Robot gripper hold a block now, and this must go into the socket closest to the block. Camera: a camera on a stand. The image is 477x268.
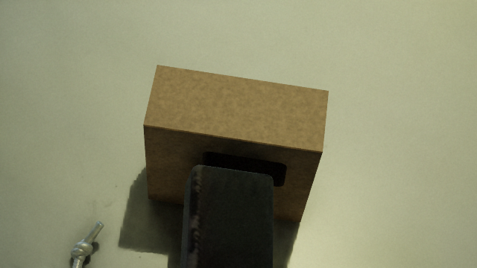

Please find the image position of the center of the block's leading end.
[228, 176]
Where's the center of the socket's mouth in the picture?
[244, 169]
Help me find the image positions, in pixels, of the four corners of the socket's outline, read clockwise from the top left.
[202, 150], [289, 163], [283, 187], [201, 175]
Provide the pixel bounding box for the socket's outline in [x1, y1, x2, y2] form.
[201, 150, 289, 187]
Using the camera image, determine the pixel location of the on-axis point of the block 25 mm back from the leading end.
[227, 216]
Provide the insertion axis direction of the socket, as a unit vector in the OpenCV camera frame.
[0.14, -0.85, 0.51]
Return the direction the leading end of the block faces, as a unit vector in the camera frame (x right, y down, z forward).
[0.02, -0.90, 0.44]
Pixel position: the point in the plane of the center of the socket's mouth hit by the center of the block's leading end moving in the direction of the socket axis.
[230, 165]
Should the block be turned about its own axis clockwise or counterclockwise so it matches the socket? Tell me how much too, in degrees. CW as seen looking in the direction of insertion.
Counterclockwise, 11°
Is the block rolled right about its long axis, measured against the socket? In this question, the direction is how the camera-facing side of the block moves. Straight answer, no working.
Yes
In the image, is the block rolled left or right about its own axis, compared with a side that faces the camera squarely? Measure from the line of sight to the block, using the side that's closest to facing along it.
Right
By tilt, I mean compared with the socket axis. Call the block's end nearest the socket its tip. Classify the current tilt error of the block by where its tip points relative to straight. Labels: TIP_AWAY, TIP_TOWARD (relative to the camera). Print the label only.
TIP_TOWARD
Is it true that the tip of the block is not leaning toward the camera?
No
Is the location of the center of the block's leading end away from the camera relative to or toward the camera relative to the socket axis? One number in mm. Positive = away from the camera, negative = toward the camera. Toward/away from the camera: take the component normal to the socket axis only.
-3
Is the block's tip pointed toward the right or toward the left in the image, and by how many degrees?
Toward the left, 7°
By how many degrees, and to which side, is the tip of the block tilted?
7° to the left
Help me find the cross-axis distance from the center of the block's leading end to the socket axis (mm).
9 mm
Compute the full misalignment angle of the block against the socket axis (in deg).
8°
